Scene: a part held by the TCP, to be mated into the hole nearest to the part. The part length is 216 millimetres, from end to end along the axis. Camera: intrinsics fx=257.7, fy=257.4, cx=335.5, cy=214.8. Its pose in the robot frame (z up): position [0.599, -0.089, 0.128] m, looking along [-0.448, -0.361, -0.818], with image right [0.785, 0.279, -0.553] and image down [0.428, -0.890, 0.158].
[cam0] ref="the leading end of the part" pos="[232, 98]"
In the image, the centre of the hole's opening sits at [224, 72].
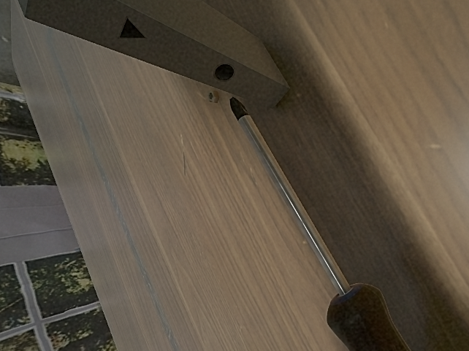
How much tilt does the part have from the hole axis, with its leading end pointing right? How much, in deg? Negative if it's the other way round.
-1

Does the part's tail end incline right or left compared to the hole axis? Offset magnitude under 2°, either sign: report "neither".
neither

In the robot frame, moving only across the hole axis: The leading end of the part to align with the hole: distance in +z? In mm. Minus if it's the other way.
-6.0

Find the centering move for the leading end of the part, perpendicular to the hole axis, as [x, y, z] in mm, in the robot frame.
[-0.9, -1.3, -6.0]

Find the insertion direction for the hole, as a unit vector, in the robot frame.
[-0.83, 0.55, 0.00]

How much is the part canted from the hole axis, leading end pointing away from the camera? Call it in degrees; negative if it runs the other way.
-9

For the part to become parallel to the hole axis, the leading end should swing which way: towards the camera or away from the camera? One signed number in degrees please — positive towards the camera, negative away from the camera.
-9

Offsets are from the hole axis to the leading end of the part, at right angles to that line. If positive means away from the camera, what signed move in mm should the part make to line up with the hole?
+5.6 mm

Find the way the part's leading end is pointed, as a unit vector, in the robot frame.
[-0.77, 0.62, 0.13]

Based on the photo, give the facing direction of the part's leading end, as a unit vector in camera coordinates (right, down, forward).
[-0.50, -0.86, 0.01]

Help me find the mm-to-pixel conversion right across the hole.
2.1

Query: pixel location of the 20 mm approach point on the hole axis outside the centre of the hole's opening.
[242, 104]

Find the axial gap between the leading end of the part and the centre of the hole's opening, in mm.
19.8 mm

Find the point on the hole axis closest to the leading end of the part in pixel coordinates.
[242, 103]

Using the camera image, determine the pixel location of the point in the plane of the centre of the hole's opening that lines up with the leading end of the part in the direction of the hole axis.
[214, 66]
